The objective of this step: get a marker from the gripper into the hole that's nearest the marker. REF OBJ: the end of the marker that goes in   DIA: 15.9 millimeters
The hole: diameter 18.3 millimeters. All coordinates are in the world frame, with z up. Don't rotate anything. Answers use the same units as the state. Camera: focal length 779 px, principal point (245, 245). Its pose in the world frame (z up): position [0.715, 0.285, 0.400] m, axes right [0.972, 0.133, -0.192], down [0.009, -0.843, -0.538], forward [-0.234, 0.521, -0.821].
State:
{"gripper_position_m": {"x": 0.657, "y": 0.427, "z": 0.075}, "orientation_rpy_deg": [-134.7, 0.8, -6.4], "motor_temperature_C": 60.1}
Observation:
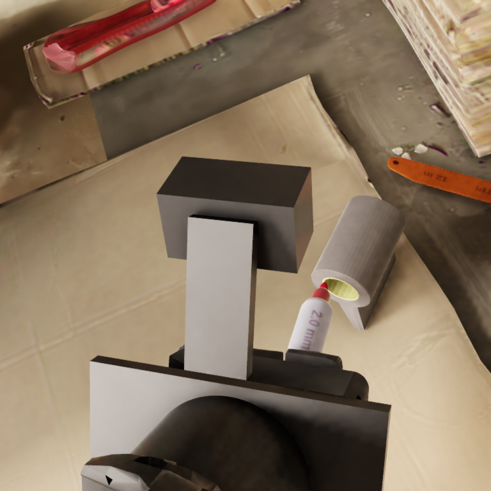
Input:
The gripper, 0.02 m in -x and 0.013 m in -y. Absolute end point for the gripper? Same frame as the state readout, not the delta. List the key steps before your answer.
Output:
Now at {"x": 0.657, "y": 0.427, "z": 0.075}
Move by {"x": -0.020, "y": -0.013, "z": 0.000}
x: 0.657 - 0.020 = 0.637
y: 0.427 - 0.013 = 0.414
z: 0.075 + 0.000 = 0.075
Final answer: {"x": 0.637, "y": 0.414, "z": 0.075}
